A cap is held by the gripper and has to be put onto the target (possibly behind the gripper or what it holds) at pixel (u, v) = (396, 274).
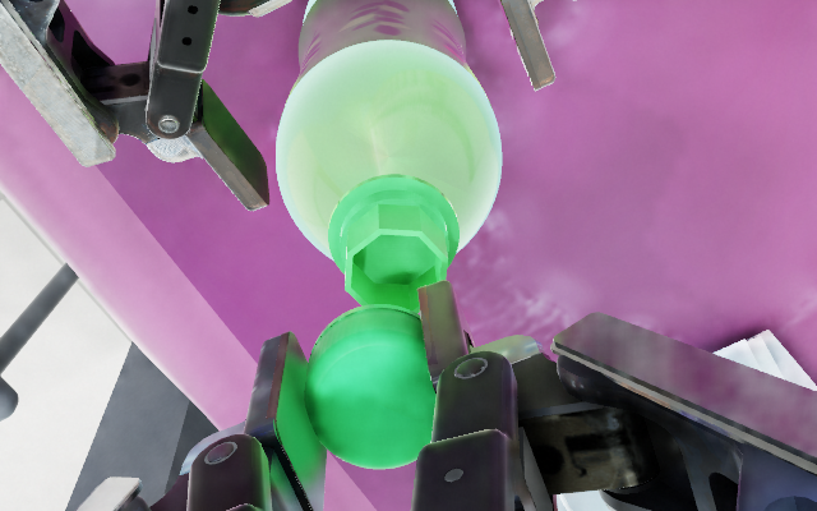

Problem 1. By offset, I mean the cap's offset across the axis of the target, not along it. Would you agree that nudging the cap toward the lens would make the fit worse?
No

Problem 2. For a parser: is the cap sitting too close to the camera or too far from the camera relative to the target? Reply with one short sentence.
It is too far from the camera.

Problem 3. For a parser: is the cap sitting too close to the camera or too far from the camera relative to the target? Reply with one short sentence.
It is too far from the camera.

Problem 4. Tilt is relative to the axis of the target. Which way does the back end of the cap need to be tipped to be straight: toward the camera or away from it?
The back end needs to be tipped away from the camera.

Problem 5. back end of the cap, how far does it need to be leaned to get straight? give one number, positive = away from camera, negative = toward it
+14°

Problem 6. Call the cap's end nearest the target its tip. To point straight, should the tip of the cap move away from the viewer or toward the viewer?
toward

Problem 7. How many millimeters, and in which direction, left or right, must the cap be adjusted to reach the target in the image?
4.3 mm, right

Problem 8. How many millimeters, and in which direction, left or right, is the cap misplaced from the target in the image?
4.3 mm, left

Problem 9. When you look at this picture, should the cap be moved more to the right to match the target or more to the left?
right
